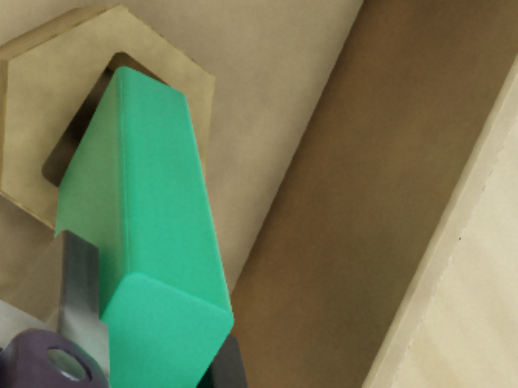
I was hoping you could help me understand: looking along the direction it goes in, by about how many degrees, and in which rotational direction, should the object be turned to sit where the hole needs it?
11° clockwise

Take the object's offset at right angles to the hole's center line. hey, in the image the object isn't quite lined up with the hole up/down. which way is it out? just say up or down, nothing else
down

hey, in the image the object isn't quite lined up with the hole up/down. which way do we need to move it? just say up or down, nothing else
up

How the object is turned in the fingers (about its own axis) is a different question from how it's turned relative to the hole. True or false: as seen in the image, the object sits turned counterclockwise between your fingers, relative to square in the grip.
True

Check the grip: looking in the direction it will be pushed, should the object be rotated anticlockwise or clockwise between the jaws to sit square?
It should be rotated clockwise between the jaws.

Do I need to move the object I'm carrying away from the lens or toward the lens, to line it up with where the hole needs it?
I need to move it toward the lens.

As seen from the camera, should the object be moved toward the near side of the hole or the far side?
near

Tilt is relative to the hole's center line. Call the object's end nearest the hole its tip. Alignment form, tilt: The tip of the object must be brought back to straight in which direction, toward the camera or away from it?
The tip must be brought back 13° toward the camera.

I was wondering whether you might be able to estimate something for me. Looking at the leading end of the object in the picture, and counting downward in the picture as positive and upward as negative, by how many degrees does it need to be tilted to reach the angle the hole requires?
+18°

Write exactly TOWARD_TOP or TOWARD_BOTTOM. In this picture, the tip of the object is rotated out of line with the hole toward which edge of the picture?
TOWARD_TOP

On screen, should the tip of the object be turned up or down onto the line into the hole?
down
